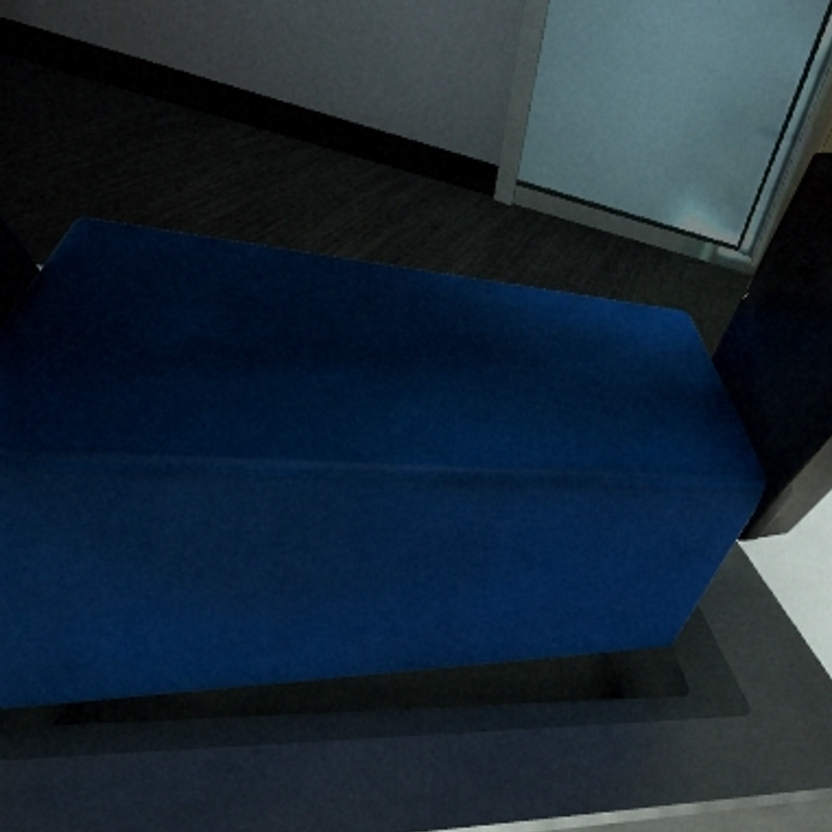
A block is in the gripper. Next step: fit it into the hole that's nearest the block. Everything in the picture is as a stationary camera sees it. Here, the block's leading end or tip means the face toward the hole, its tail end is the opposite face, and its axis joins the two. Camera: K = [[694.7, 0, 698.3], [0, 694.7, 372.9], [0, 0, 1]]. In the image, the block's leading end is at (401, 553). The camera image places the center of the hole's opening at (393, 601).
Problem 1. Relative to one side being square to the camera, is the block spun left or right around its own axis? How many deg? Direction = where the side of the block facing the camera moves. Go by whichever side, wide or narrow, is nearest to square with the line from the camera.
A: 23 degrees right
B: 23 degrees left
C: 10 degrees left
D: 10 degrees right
D

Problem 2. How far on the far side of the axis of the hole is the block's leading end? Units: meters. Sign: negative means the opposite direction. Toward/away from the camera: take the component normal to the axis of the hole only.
0.000

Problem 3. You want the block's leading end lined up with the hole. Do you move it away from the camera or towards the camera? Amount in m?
0.000 m

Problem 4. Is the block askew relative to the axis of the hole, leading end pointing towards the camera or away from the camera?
Away

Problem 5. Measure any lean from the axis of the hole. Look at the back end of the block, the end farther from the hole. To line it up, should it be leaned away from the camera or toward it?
Away

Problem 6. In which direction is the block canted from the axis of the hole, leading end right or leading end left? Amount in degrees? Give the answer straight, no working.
Left, 2 degrees

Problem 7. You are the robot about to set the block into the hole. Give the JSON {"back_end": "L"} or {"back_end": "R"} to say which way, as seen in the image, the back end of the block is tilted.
{"back_end": "R"}

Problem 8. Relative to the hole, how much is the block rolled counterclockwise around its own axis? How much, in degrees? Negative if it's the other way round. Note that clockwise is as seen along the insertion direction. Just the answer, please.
6

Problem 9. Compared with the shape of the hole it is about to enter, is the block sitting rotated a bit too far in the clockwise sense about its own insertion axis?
No
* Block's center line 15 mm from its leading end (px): (422, 460)
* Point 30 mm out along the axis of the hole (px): (429, 354)
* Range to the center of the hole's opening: 9.1 cm
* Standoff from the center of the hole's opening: 0.007 m
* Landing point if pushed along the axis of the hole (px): (394, 604)
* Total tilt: 21 degrees
